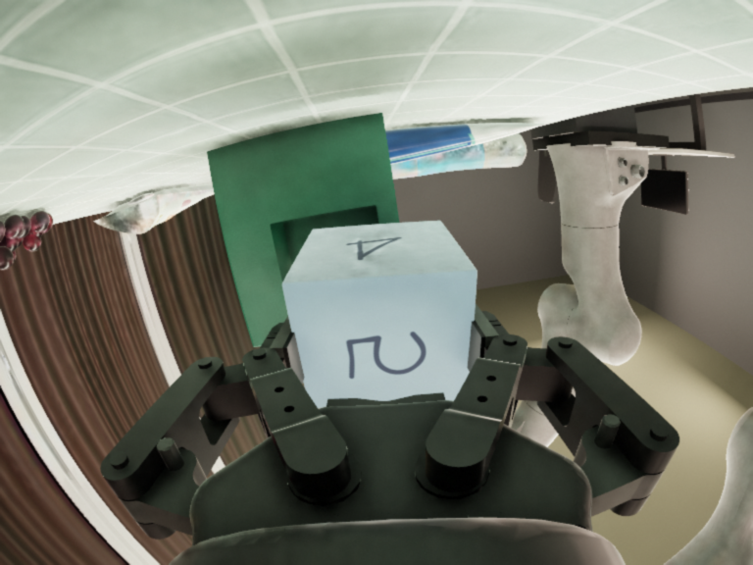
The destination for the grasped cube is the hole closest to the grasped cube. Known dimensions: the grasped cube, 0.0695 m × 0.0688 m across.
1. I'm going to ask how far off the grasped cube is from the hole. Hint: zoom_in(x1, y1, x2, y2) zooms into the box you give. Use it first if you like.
zoom_in(160, 150, 480, 470)
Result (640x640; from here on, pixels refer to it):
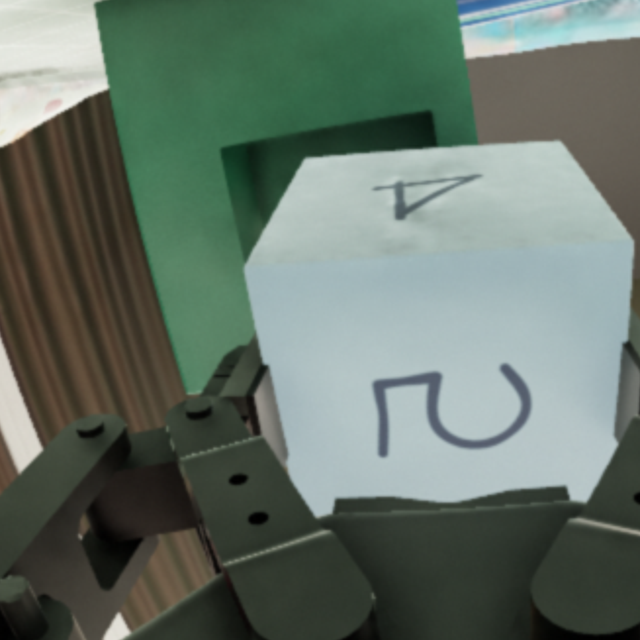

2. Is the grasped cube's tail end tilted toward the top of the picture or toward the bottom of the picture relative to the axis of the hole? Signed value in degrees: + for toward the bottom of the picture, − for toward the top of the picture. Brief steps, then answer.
Leading end at (440, 265)
50 mm back along its center line: (446, 359)
If it were straight, that would be at (446, 333)
The difference has a component of 27.1 px toward the bottom of the picture
At about 4.2 px/mm, that's 27.1 / 4.2 = 6.5 mm
Its tail end leans asin(6.5 / 50) = 7° that way, so its leading end points toward the top of the picture
Answer: 7

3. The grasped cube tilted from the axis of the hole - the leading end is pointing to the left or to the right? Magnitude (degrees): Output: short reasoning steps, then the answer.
Leading end at (440, 265)
50 mm back along its center line: (446, 359)
If it were straight, that would be at (446, 333)
The difference has a component of 0.5 px to the right
At about 4.59 px/mm, that's 0.5 / 4.59 = 0.1 mm
Its tail end leans asin(0.1 / 50) = 0° that way
Answer: 0°

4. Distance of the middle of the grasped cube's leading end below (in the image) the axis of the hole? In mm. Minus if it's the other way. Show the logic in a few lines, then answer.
Leading end at (440, 265), hole at (342, 232)
Gap along the axis ≈ 32.7 mm
Pushed straight in, it lands at (438, 235)
Its miss has a component of 3.9 px toward the bottom of the picture
Scale that way ≈ 2.95 px/mm
Offset = 3.9 / 2.95 = 1.3 mm
Answer: 1.3

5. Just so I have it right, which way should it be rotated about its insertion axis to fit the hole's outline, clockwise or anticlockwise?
Anticlockwise

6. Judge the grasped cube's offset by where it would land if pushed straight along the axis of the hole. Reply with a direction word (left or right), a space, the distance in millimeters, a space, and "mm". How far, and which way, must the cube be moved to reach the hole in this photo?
left 31.6 mm

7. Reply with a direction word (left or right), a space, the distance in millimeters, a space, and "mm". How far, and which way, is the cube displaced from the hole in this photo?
right 31.6 mm
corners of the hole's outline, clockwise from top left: (219, 147), (431, 109), (463, 314), (264, 343)
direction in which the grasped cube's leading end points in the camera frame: [-0.01, -0.41, 0.91]
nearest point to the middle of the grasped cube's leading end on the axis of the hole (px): (329, 261)
